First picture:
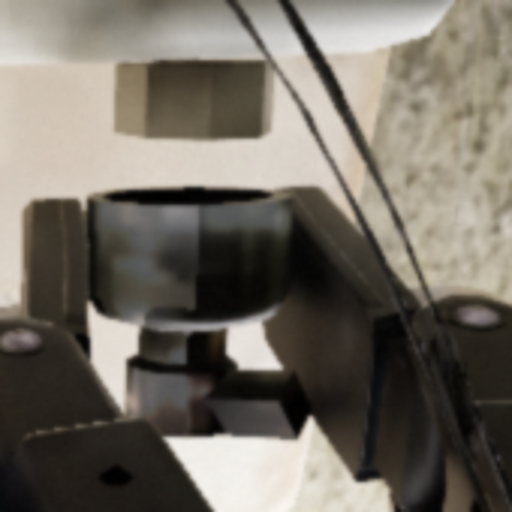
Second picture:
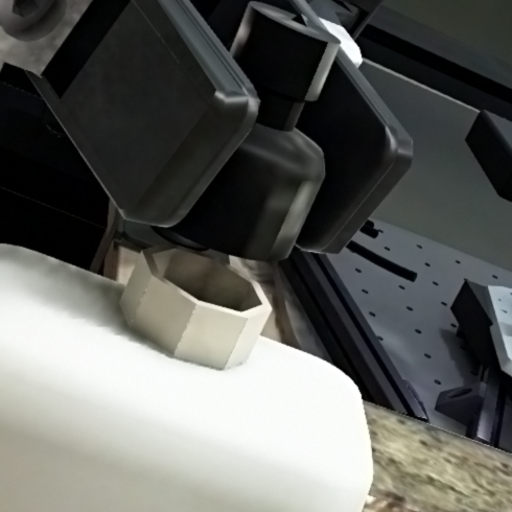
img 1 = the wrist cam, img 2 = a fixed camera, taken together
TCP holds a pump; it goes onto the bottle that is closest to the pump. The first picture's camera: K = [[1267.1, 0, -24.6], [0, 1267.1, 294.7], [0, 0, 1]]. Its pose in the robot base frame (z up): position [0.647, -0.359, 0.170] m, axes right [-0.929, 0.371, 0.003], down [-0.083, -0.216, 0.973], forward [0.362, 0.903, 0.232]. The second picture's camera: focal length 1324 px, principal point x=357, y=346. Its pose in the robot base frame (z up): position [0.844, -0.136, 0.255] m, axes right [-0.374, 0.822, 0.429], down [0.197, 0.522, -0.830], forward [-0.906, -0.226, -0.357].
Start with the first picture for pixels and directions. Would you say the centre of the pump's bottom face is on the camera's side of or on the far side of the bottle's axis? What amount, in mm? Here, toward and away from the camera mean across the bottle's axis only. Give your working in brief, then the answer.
The first picture: leading end at x=187, y=191, bottle at x=192, y=132
The second picture: leading end at x=211, y=225, bottle at x=207, y=279
Let g be the gap along the axis, d the offset away from the first picture's camera, and s the offset to the right in the first picture
s ≈ -0.4 mm
In the first picture it looks 7.4 mm out along the axis: 0.99 g - 0.1 d = 7.4
In the second picture it looks -2.6 mm across the axis (right is positive): 0.83 d + 0.56 s = -2.6
Solving: g = 7.2 mm, d = -2.9 mm
Final answer: 2.9 mm to the camera's side
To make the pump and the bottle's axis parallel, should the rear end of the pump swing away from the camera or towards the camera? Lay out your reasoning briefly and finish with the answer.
Leading end at x=187, y=191
30 mm back along its center line: x=179, y=420
If it were straight, that would be at x=179, y=418
The difference has a component of 2.1 px towards the camera
At about 2.48 px/mm, that's 2.1 / 2.48 = 0.8 mm
Its rear end leans asin(0.8 / 30) = 2° that way, so its leading end points away from the camera
Final answer: away
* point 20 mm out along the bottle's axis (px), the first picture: x=187, y=286
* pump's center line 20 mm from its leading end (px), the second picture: x=266, y=94
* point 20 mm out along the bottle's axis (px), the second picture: x=265, y=153
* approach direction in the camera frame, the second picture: [-0.43, 0.83, 0.36]
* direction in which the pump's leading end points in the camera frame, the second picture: [-0.41, 0.85, 0.35]
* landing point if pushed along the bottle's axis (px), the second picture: x=191, y=268
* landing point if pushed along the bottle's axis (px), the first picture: x=189, y=134
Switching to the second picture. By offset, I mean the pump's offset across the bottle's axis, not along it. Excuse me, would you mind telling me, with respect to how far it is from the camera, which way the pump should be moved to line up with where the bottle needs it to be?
Nearer the camera
